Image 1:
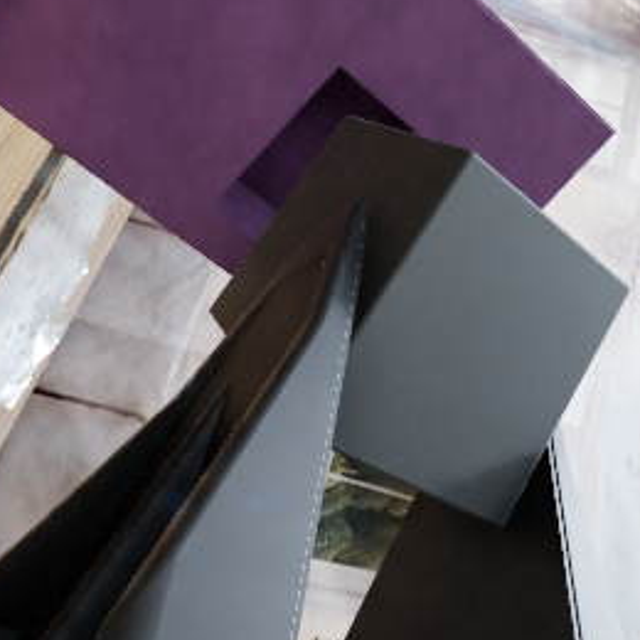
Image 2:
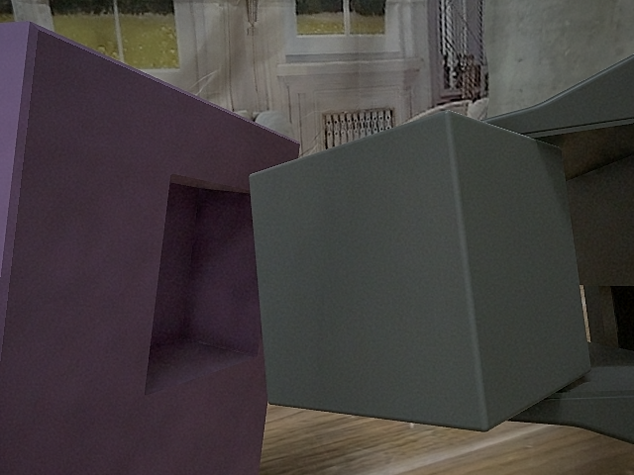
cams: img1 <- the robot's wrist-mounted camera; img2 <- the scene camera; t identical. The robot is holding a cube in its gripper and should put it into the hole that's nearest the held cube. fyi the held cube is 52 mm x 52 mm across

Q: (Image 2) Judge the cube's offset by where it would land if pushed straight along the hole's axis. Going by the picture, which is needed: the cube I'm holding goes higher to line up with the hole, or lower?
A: lower
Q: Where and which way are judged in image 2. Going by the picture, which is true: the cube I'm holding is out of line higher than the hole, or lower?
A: higher
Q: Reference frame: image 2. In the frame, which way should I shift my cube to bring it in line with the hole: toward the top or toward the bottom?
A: bottom
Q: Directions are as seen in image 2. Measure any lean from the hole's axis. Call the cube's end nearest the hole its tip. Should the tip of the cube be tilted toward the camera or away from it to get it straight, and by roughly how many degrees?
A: Toward the camera, 21.8°
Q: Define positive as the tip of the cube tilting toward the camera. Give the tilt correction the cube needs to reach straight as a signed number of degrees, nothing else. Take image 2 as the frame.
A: 21.8
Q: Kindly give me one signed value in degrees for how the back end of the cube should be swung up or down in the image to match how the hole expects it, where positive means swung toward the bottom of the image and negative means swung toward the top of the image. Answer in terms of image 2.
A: +10.8°
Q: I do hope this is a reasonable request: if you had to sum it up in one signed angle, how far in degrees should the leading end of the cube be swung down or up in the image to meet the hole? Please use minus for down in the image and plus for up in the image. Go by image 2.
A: +10.8°
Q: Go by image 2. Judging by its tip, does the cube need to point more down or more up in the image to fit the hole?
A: up
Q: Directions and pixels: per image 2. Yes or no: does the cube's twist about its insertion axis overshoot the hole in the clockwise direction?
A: No
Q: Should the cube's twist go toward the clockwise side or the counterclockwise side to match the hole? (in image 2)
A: clockwise
